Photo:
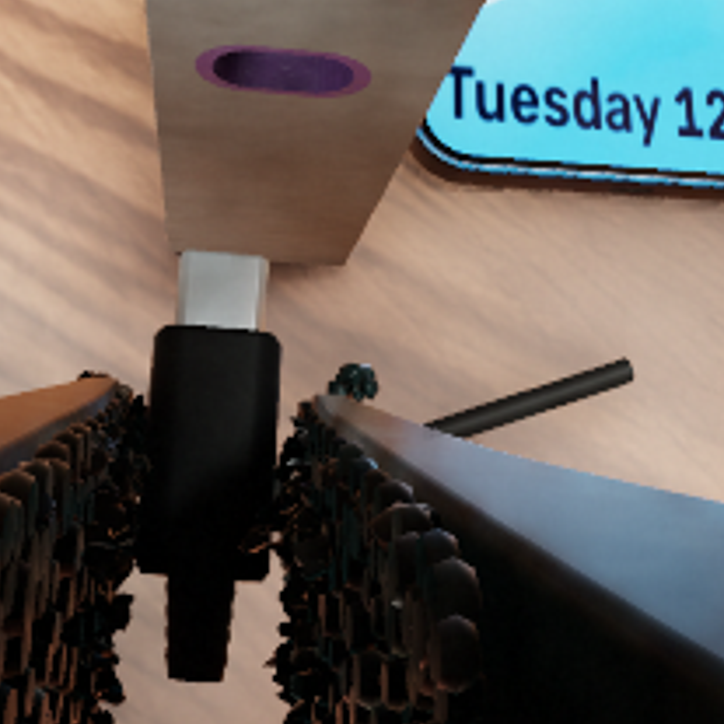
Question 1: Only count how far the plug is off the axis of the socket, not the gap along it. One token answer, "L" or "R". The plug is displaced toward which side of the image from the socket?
L

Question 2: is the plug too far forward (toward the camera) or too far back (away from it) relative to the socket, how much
too far back, 9 mm

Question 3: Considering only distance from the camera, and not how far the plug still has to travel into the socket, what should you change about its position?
Move it closer to the camera

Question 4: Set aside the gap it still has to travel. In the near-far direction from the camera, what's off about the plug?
It's too far from the camera.

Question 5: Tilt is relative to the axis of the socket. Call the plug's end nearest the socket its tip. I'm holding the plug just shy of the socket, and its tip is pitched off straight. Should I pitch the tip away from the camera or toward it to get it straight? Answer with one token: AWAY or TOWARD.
TOWARD

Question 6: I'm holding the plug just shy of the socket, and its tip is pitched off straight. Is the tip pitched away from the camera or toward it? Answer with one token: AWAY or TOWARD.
AWAY
